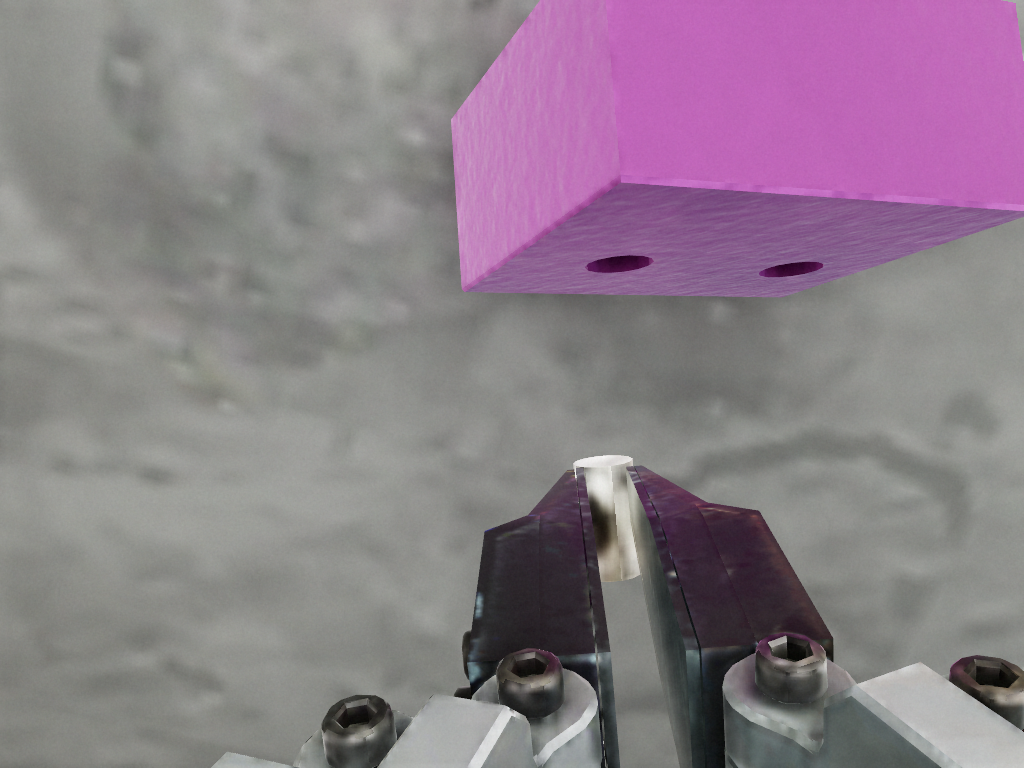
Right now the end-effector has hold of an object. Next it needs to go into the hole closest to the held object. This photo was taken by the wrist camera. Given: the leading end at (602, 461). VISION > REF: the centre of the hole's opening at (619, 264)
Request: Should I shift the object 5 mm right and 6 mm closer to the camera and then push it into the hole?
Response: No. Tilt the object's back end 11.5° closer to the camera, pivoting on its leading end. Then make that move, and slide it straight in.

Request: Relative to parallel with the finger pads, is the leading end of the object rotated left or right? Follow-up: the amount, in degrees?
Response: 0.7° left

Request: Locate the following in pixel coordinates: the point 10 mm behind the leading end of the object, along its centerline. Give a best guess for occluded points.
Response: (608, 524)

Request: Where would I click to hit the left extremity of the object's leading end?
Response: (573, 463)

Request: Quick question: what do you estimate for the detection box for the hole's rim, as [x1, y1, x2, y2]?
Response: [585, 255, 653, 272]

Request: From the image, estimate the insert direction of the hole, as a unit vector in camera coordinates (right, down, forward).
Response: [-0.07, -0.99, 0.11]

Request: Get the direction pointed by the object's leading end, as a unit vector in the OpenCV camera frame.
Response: [-0.10, -0.99, -0.09]

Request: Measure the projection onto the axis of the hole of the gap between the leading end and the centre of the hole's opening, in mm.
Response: 29

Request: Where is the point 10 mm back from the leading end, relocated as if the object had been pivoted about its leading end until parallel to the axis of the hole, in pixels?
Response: (607, 526)

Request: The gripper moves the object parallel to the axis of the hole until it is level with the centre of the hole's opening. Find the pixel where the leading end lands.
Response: (588, 276)
